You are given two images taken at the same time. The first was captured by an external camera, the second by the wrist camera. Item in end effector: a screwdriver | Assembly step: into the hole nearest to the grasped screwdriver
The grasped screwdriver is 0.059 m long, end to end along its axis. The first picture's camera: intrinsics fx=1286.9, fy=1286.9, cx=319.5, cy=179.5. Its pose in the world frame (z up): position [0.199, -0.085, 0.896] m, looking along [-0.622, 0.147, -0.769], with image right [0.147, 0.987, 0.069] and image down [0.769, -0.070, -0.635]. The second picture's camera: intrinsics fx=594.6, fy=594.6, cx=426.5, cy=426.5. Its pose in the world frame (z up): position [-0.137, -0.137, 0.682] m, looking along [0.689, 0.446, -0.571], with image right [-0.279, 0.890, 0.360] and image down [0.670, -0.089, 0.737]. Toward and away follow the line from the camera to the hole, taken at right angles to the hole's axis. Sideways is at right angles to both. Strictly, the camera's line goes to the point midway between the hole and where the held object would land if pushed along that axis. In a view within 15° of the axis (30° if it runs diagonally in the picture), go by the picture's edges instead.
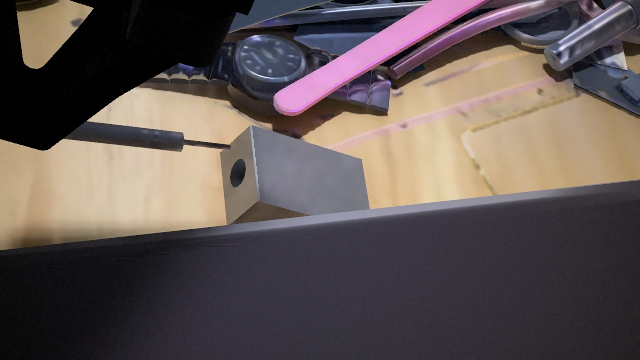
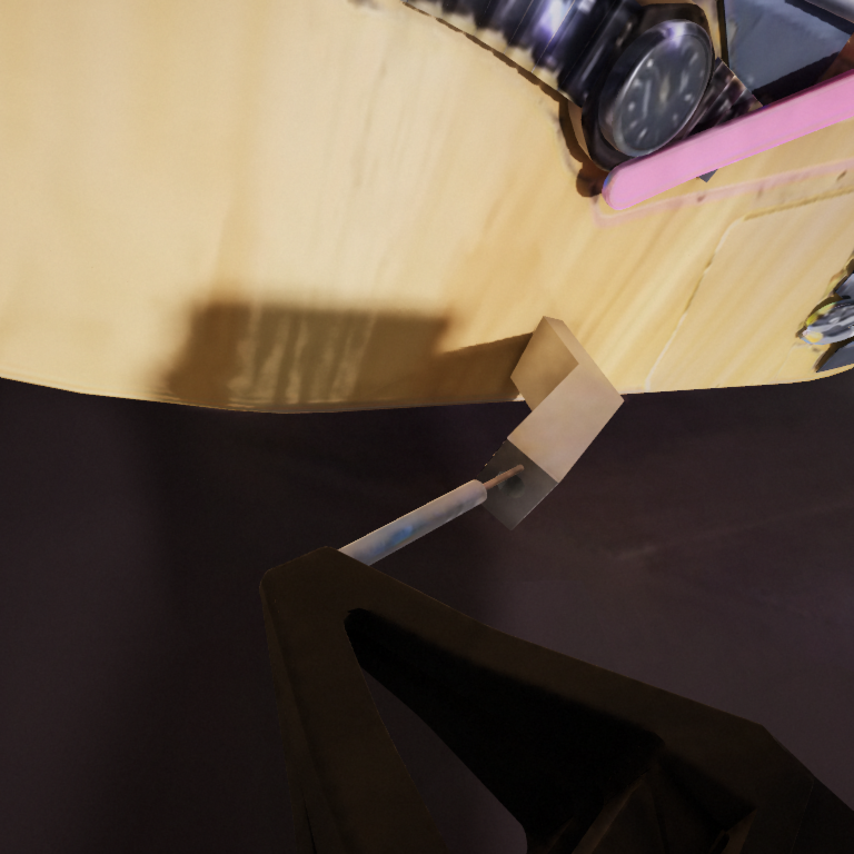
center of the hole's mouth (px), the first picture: (237, 173)
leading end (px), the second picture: (521, 467)
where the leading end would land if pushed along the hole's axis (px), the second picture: (524, 464)
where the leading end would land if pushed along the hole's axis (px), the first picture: (233, 148)
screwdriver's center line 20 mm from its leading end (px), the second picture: (460, 500)
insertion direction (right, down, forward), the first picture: [0.80, 0.23, 0.56]
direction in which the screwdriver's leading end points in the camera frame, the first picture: [0.92, 0.10, 0.38]
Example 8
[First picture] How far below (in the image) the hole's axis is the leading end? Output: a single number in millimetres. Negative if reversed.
-6.3
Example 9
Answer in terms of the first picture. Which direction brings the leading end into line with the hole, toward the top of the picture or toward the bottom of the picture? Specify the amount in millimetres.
6.3 mm down
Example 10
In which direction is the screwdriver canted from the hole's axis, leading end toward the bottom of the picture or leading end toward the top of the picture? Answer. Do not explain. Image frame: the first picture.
up
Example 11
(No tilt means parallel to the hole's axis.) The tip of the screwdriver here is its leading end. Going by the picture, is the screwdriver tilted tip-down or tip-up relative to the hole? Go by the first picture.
tip-up
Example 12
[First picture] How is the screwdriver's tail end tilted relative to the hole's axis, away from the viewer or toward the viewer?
away
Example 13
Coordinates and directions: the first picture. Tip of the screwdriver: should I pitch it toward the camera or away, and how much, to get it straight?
Away, 11°
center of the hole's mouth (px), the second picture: (510, 484)
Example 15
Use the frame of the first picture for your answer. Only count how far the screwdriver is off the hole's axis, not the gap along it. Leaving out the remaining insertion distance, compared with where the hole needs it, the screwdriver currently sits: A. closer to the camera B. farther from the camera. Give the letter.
B
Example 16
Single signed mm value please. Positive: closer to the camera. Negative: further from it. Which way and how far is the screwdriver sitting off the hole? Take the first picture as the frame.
-6.0
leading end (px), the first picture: (229, 147)
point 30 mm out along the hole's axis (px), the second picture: (441, 562)
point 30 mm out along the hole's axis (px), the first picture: (145, 146)
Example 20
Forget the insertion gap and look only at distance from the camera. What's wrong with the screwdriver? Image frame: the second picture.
Too close to the camera.
